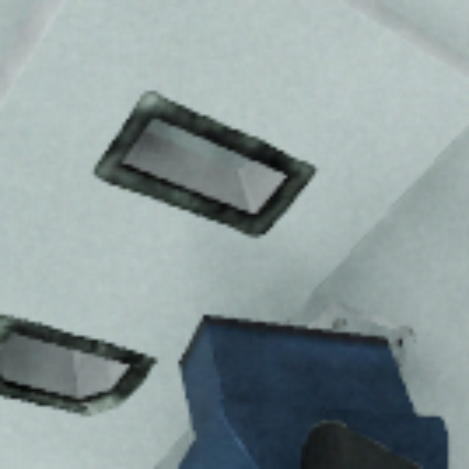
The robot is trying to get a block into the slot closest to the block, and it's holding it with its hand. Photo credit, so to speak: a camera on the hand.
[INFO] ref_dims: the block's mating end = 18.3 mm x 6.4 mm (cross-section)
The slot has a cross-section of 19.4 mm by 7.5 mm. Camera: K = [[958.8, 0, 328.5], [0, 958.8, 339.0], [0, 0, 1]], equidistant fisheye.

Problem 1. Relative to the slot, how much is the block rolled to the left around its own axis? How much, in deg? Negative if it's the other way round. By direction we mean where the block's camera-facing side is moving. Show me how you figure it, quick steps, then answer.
Across its leading end, its midline runs from (190, 339) to (370, 359)
Matched to the slot, that would run from (201, 324) to (359, 371)
So it's rolled about 12° to the left
Final answer: 12
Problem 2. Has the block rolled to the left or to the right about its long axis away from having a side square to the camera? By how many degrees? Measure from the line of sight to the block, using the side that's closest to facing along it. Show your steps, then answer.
Across its leading end, its midline runs from (190, 339) to (370, 359)
Square to the camera, that would run from (187, 379) to (383, 320)
So it's rolled about 36° to the right
Final answer: 36° right
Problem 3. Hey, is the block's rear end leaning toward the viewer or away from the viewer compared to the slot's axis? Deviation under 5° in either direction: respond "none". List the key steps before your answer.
If it were straight, the block would be seen about 52° from end-on
It's seen about 53° from end-on
Its rear end leans 53 - 52 = 1° away from the viewer, so its leading end points toward the viewer
Final answer: none
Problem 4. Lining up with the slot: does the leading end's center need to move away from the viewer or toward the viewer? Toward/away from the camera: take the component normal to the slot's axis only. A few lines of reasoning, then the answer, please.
Leading end at (285, 349), slot at (207, 172)
Gap along the axis ≈ 30.5 mm
Pushed straight in, it lands at (219, 144)
Its miss has a component of 23.3 px toward the viewer
Scale that way ≈ 6.86 px/mm
Offset = 23.3 / 6.86 = 3.4 mm
Final answer: Away
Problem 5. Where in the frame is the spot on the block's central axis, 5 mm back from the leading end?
(298, 394)
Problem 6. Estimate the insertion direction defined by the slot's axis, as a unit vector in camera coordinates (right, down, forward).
[-0.27, -0.74, 0.62]
